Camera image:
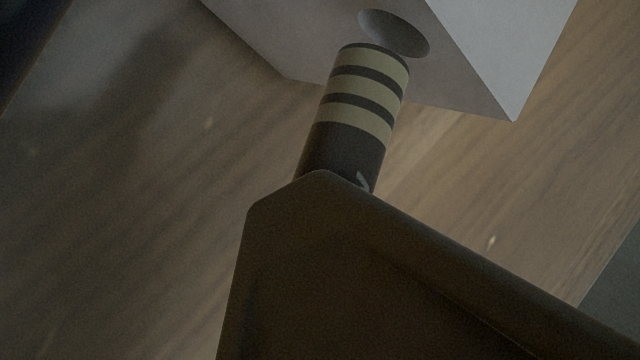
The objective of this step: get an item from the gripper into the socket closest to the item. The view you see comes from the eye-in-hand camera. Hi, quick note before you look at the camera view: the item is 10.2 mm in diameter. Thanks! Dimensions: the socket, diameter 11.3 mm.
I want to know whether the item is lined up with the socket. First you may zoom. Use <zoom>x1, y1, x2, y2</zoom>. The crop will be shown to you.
<zoom>250, 0, 500, 250</zoom>
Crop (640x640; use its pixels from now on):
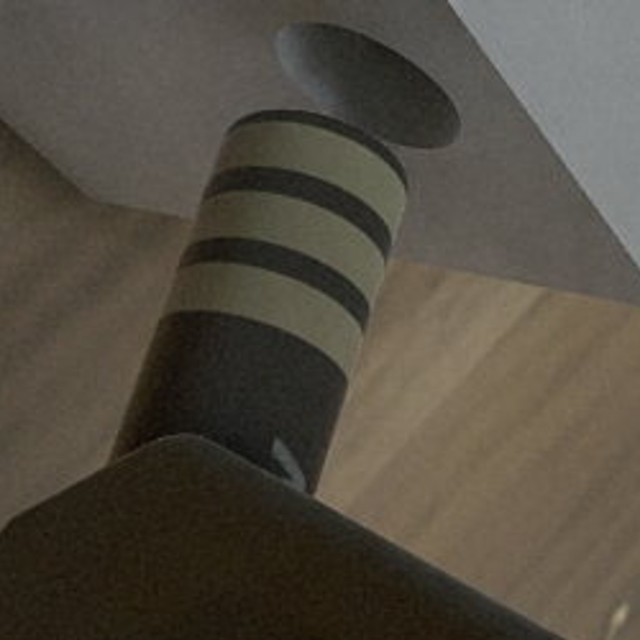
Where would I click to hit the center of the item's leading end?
[322, 145]
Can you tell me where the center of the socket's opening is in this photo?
[366, 87]
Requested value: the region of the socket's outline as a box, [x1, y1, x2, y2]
[275, 22, 460, 148]
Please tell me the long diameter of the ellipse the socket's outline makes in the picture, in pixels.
207
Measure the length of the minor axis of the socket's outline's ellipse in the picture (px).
87
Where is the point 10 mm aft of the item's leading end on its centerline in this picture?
[267, 311]
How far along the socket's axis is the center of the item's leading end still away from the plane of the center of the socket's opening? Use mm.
5.0 mm
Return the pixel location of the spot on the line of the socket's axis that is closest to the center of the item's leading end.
[323, 164]
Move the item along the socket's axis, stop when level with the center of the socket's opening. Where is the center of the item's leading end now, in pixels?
[366, 67]
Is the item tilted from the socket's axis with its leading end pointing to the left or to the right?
Left
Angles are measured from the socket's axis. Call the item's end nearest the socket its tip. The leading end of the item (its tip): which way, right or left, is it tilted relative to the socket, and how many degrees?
Left, 10°
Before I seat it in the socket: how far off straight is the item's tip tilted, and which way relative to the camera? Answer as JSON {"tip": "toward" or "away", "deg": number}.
{"tip": "away", "deg": 9}
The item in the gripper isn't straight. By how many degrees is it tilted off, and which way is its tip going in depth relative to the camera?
9°, tip away from the camera
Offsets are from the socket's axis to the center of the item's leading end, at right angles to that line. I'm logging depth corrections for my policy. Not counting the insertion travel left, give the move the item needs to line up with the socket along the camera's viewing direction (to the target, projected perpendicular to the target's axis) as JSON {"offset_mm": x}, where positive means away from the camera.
{"offset_mm": 2.3}
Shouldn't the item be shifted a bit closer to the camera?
No
